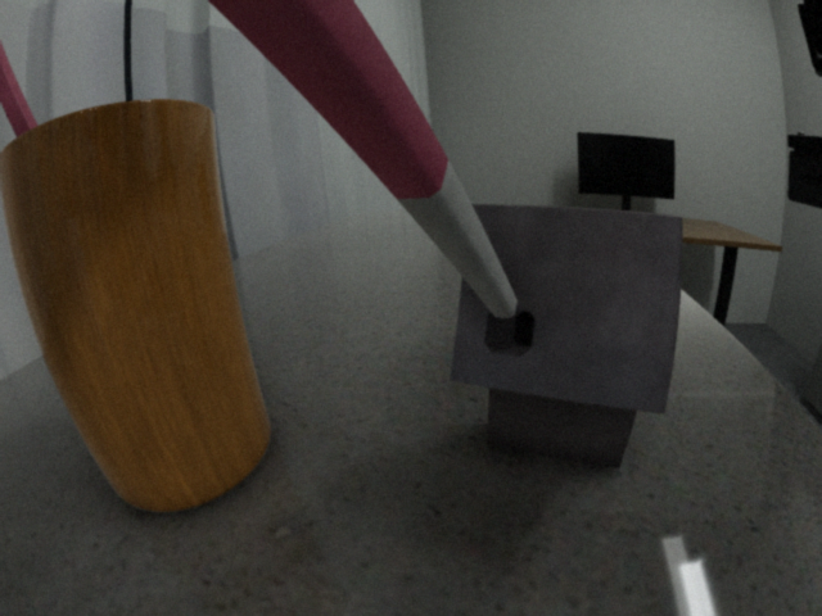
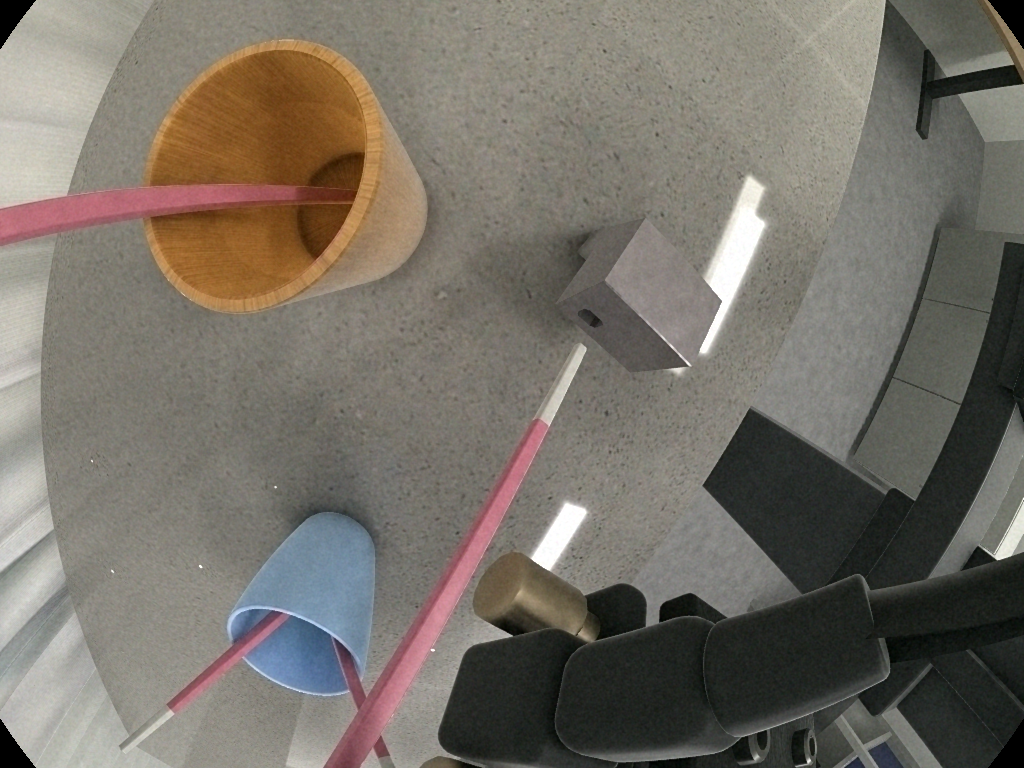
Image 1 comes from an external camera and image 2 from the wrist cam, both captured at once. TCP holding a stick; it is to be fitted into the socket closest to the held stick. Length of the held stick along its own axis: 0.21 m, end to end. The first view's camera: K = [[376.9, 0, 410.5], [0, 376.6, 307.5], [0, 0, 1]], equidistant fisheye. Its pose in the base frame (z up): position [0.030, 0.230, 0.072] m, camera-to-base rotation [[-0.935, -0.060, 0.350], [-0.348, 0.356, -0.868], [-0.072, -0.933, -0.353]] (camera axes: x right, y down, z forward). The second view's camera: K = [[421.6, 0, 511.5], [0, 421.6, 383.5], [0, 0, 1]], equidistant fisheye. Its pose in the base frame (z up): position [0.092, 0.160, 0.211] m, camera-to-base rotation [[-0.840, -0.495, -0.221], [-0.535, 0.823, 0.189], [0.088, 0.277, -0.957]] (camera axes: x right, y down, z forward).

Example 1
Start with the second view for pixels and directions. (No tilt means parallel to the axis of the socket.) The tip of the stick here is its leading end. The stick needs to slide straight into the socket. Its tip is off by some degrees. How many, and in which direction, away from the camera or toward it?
16 degrees, away from the camera.

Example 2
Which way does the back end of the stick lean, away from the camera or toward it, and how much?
Toward the camera, 16 degrees.
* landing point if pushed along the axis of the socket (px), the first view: (519, 310)
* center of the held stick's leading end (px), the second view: (581, 345)
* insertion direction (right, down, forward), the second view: [0.55, -0.80, 0.23]
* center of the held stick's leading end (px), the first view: (505, 307)
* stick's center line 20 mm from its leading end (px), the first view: (476, 261)
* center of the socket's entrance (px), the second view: (589, 318)
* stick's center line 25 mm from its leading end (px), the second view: (557, 392)
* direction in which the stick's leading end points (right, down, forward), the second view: [0.45, -0.75, 0.48]
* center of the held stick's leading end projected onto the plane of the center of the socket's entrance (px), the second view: (598, 319)
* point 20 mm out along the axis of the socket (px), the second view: (566, 354)

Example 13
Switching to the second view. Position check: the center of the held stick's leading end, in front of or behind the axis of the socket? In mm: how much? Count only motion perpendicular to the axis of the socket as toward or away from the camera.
3.8 mm in front

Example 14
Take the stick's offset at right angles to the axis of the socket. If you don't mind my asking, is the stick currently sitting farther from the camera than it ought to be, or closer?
closer
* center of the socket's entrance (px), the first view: (509, 330)
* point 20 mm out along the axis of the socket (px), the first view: (485, 331)

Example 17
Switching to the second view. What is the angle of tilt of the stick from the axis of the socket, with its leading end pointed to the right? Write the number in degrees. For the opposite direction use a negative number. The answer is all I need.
-4

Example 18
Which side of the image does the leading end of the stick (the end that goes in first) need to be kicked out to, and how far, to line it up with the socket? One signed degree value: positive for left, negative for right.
-4°

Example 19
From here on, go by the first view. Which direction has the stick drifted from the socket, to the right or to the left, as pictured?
It has drifted to the right.

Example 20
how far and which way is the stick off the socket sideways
2.4 mm right
